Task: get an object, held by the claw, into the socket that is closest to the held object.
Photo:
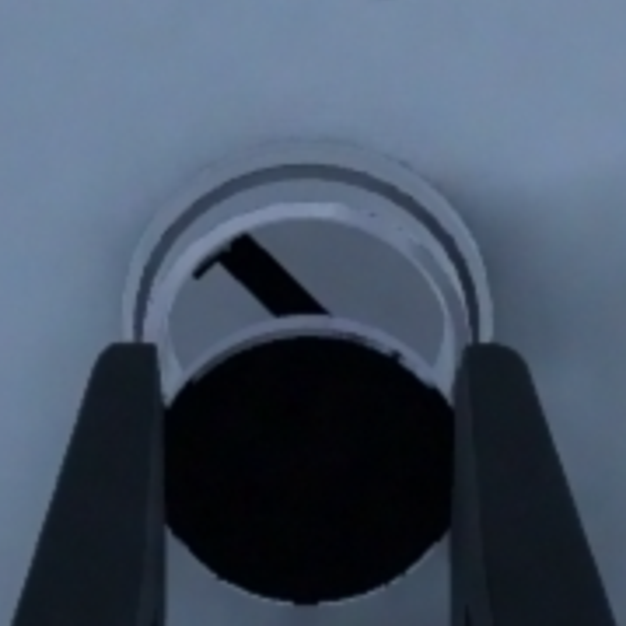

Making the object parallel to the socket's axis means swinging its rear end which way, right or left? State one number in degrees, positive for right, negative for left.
-1

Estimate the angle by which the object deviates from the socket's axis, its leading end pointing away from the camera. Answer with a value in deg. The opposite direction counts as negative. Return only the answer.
0

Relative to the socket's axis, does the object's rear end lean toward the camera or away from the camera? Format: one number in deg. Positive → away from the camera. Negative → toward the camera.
0

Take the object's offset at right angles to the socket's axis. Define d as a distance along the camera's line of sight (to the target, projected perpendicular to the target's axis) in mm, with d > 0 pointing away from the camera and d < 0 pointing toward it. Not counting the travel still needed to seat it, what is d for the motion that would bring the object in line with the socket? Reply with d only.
5.8

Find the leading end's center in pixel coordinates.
(308, 451)

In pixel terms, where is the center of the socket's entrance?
(306, 356)

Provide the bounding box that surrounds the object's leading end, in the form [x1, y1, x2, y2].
[155, 310, 461, 584]

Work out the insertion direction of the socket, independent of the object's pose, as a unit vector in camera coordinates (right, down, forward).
[0.01, -0.41, 0.91]

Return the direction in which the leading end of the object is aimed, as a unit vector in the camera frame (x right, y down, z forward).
[0.00, -0.42, 0.91]

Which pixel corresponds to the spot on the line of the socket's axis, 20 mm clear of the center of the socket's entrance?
(305, 473)

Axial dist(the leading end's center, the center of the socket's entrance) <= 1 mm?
no

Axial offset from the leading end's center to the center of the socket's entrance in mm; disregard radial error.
28.3 mm

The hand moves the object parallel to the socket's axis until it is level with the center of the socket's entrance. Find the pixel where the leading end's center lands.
(309, 287)
